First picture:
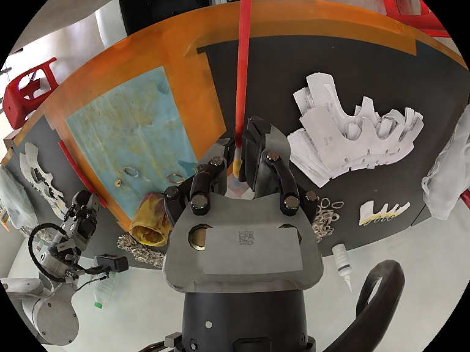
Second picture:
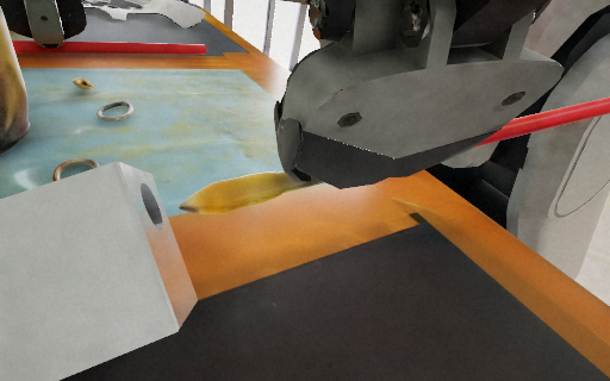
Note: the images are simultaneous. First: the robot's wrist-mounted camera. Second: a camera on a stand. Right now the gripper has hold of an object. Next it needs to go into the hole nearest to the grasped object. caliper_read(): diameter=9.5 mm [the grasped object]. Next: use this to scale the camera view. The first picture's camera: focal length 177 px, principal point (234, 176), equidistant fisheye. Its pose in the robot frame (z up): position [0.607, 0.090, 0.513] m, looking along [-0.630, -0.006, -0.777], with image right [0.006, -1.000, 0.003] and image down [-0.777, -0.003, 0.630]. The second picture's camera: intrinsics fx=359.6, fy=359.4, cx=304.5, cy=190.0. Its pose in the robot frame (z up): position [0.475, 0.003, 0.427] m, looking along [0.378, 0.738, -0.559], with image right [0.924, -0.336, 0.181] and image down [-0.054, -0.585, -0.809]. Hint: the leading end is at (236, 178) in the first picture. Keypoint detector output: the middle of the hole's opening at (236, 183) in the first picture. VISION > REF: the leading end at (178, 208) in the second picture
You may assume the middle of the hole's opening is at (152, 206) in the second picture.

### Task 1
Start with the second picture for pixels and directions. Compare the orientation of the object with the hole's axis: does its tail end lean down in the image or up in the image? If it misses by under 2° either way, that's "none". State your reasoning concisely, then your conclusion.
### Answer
Leading end at (178, 208)
50 mm back along its center line: (341, 169)
If it were straight, that would be at (339, 150)
The difference has a component of 18.6 px down in the image
At about 3.24 px/mm, that's 18.6 / 3.24 = 5.7 mm
Its tail end leans asin(5.7 / 50) = 7° that way, so its leading end points up in the image
Final answer: Down
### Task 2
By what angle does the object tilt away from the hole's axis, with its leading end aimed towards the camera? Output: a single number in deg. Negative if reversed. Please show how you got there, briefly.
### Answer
If it were straight, the object would be seen about 80° from end-on
It's seen about 83° from end-on
Its tail end leans 83 - 80 = 3° farther from the camera, so its leading end points closer to the camera
Final answer: 3
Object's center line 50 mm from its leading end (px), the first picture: (238, 145)
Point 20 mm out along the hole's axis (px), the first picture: (236, 174)
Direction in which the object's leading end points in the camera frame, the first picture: [-0.02, 0.61, 0.80]
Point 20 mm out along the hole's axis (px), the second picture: (222, 181)
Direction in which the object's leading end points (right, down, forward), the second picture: [-0.95, 0.23, -0.22]
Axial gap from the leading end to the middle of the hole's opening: 5.8 mm
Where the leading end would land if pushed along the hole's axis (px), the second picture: (157, 215)
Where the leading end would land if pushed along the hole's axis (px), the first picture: (236, 180)
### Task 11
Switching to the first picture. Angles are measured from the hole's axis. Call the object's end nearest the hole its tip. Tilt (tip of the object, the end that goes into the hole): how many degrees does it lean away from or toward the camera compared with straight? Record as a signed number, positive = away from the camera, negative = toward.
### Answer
-8°
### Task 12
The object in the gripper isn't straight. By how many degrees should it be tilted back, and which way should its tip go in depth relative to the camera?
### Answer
8°, tip away from the camera
